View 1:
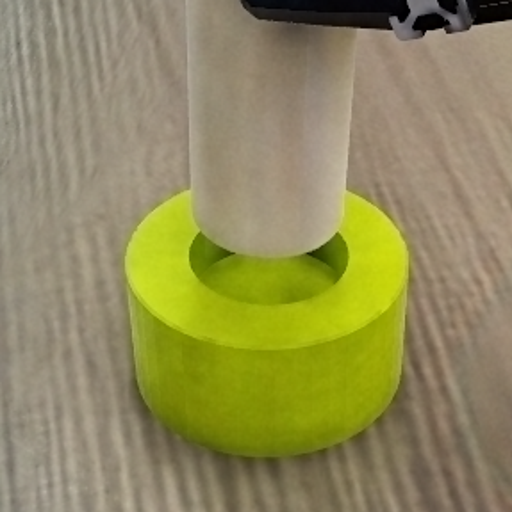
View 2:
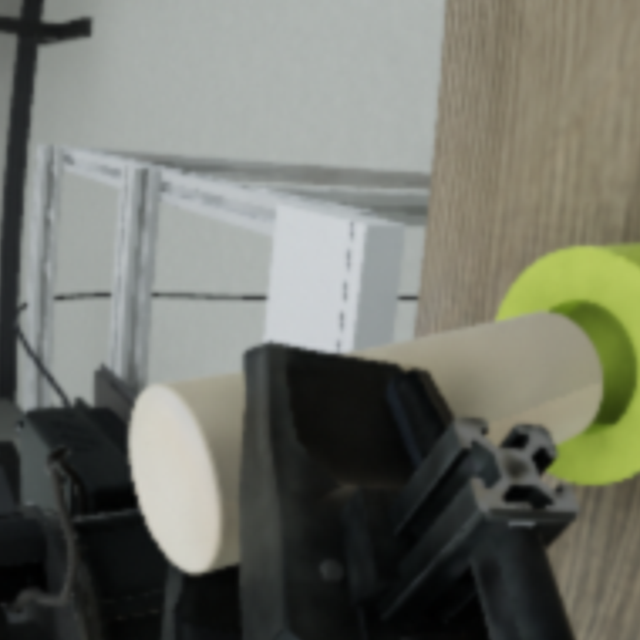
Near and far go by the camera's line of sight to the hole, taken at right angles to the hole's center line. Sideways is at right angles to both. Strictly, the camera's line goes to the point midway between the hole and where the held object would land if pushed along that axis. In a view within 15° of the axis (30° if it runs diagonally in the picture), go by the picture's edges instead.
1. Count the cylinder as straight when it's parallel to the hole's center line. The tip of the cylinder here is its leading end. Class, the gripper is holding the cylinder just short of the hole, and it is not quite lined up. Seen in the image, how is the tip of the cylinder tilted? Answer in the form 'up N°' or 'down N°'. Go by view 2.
up 3.3°
